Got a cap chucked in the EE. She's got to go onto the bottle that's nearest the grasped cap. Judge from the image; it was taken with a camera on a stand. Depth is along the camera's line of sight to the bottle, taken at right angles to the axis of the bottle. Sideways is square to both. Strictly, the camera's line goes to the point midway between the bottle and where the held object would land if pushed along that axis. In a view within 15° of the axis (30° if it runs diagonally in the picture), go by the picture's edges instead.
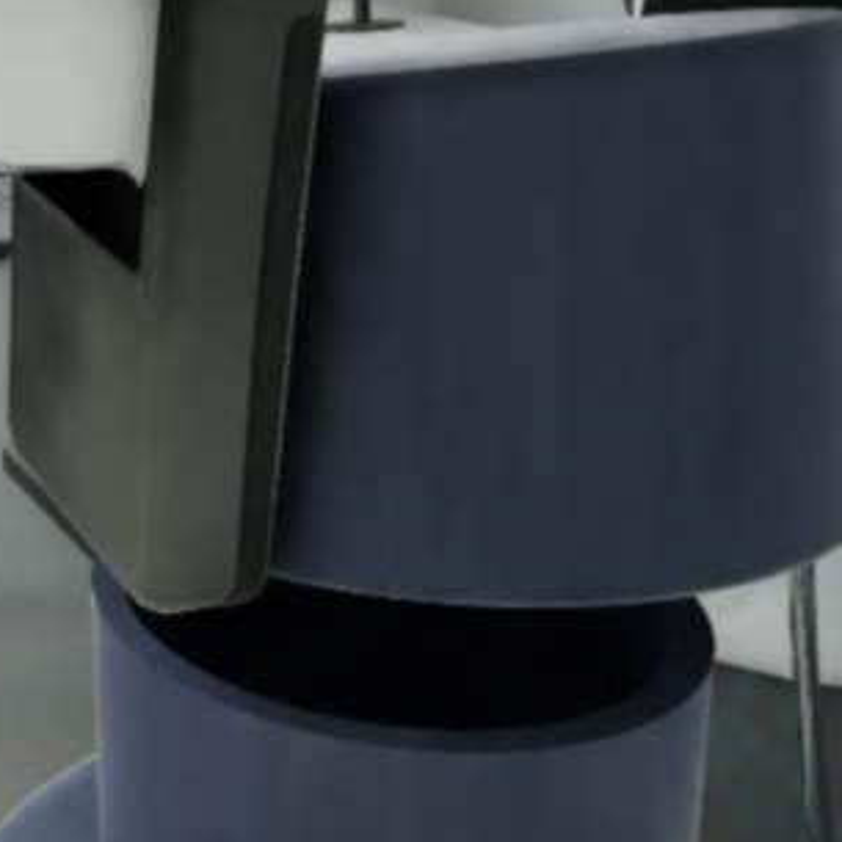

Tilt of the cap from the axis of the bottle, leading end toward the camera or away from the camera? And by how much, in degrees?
5 degrees toward

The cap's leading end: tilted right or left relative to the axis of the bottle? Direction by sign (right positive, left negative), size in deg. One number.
4

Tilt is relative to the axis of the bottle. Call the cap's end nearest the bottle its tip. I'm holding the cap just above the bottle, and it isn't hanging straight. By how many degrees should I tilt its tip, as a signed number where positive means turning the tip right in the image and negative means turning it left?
-4°

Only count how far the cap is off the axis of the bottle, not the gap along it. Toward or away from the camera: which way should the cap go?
Toward the camera

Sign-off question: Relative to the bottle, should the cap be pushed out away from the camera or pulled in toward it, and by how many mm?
In toward the camera, 4.7 mm

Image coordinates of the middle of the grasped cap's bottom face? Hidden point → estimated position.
[461, 479]

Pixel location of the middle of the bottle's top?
[378, 584]

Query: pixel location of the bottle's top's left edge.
[94, 551]

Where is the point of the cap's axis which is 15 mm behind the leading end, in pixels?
[450, 254]

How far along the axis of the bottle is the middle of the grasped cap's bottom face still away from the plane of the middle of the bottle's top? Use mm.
5.8 mm

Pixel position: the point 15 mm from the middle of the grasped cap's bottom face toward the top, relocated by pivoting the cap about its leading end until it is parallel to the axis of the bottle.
[470, 258]

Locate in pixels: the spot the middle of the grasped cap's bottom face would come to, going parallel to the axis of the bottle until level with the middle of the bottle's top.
[458, 560]

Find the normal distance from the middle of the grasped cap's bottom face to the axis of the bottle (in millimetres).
6.7
